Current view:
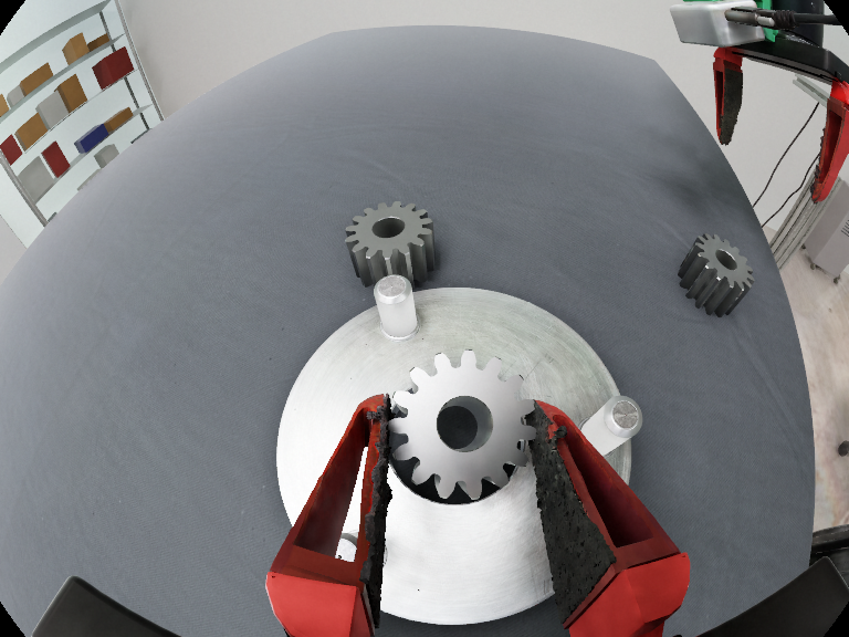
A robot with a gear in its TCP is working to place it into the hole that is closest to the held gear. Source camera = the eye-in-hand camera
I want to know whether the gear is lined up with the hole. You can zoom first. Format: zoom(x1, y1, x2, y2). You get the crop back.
zoom(310, 240, 600, 530)
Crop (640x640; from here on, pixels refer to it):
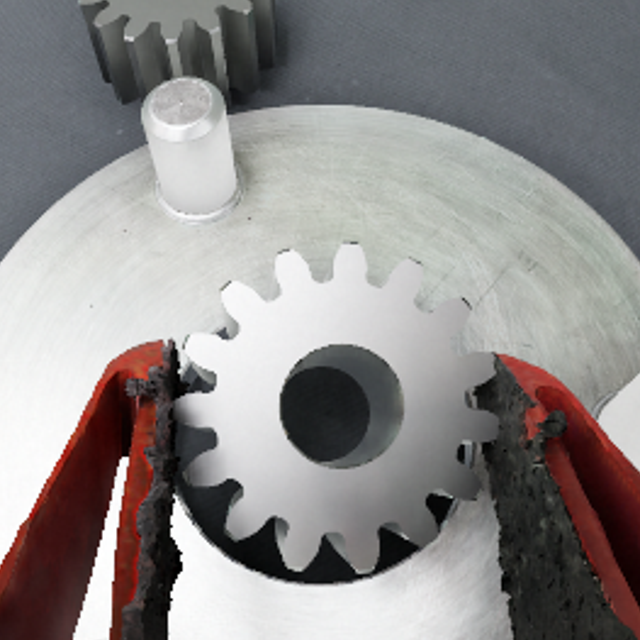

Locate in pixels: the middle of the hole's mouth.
[320, 430]

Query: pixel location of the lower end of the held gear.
[321, 414]

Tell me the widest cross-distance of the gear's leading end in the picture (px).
269

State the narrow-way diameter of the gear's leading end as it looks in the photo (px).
265

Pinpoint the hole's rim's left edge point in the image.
[167, 422]

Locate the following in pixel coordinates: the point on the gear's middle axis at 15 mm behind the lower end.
[332, 409]

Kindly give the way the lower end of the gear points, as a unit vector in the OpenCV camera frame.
[-0.02, 0.34, 0.94]

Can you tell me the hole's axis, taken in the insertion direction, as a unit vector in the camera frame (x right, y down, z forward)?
[0.07, 0.57, 0.82]

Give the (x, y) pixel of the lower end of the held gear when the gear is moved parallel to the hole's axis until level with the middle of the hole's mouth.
[320, 428]

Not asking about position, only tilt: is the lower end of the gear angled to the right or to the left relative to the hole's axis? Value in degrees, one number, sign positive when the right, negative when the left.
-6

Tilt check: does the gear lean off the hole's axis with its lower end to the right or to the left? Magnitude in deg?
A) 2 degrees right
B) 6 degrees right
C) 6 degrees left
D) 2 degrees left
C

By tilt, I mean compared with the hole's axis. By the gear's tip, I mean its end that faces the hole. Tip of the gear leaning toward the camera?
No

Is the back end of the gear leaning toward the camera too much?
Yes
